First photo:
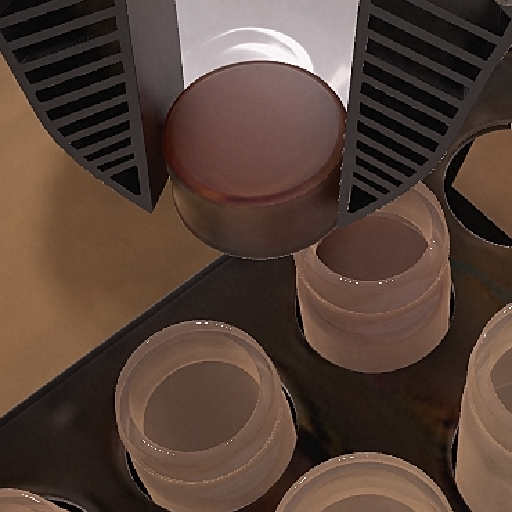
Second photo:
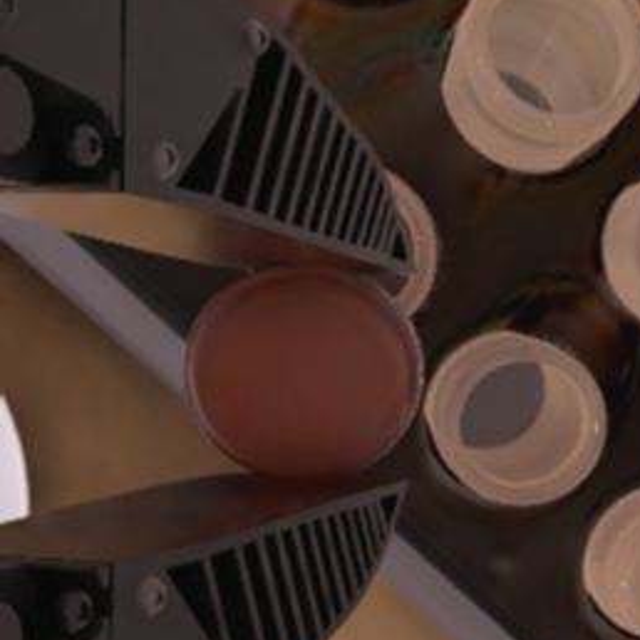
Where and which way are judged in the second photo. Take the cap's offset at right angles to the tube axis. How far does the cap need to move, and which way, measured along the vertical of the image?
17.8 mm toward the top

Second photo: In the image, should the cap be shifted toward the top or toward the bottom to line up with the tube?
Toward the top

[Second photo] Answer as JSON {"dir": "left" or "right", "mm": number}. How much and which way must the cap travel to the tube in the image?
{"dir": "right", "mm": 4.5}
